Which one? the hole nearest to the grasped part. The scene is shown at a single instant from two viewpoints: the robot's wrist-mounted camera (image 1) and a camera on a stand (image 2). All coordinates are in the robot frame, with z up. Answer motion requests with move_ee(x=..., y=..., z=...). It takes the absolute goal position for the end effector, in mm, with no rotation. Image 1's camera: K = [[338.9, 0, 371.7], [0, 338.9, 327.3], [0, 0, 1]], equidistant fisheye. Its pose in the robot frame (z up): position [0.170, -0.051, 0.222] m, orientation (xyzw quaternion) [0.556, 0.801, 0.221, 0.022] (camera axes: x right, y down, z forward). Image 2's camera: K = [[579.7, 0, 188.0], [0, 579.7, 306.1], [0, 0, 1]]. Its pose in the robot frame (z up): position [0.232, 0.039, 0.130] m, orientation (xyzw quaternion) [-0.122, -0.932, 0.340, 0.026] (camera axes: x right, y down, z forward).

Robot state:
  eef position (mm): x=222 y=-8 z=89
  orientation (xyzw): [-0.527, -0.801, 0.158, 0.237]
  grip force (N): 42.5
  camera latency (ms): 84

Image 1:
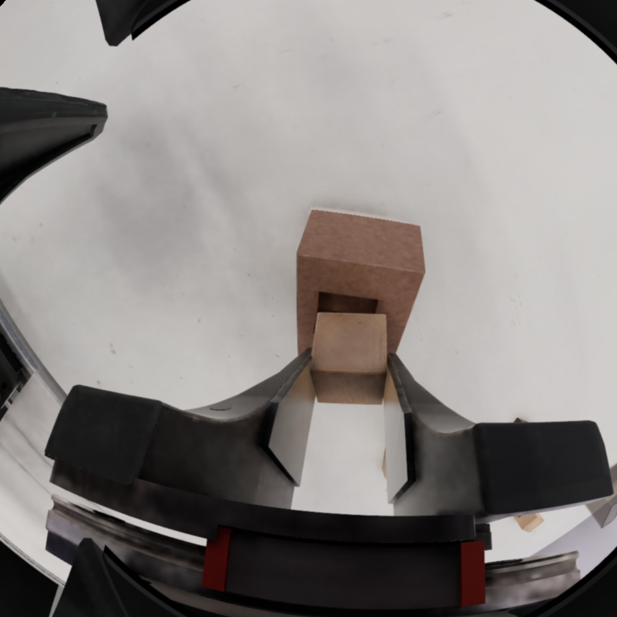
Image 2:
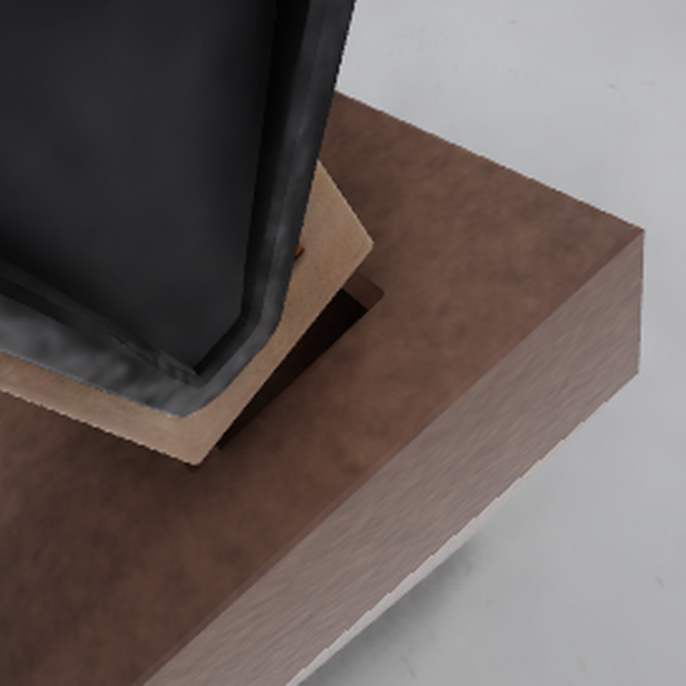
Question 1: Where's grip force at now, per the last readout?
42.5 N
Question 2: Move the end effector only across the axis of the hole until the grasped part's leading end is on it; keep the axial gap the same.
move_ee(x=223, y=-11, z=88)
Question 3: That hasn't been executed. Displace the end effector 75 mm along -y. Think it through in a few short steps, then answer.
Now at x=222 y=-8 z=89
Move by x=0 y=-75 z=0
x: 222 + 0 = 222
y: -8 - 75 = -83
z: 89 + 0 = 89
Answer: move_ee(x=222, y=-83, z=89)
